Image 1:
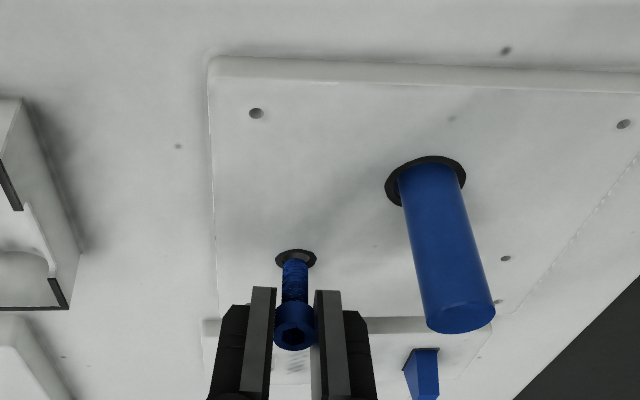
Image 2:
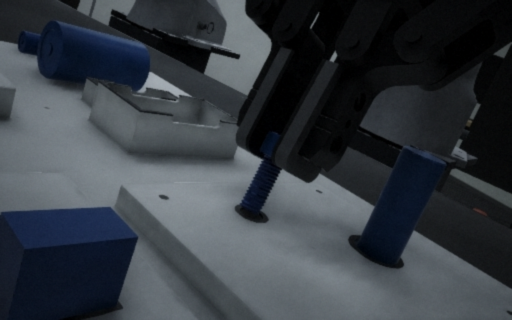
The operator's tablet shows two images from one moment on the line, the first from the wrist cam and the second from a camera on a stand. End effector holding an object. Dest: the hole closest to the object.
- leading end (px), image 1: (295, 267)
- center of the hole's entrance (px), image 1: (296, 260)
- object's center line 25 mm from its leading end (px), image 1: (294, 329)
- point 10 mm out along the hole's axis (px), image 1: (297, 288)
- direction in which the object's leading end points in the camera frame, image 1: [-0.02, -0.59, 0.80]
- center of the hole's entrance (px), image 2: (251, 213)
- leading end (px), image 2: (249, 209)
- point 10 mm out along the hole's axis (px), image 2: (261, 188)
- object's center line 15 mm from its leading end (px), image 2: (268, 171)
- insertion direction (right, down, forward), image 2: [-0.34, 0.90, 0.27]
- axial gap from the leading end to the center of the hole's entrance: 0.0015 m
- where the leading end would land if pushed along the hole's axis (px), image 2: (247, 213)
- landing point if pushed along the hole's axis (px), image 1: (295, 263)
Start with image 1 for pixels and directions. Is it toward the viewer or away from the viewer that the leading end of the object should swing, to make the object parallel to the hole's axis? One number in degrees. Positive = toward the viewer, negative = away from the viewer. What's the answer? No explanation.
15
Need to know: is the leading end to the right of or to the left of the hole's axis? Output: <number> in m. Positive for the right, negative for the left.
-0.0004
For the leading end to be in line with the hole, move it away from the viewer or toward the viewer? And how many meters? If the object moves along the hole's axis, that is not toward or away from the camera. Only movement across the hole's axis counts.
toward, 0.0018 m
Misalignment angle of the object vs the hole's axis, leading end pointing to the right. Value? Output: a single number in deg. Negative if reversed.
3
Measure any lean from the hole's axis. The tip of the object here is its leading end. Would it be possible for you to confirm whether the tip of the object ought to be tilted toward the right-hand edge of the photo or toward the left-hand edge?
It ought to be tilted toward the left-hand edge.
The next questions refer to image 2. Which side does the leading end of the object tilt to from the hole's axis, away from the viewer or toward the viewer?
toward
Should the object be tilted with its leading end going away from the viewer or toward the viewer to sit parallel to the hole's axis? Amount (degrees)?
away, 15°
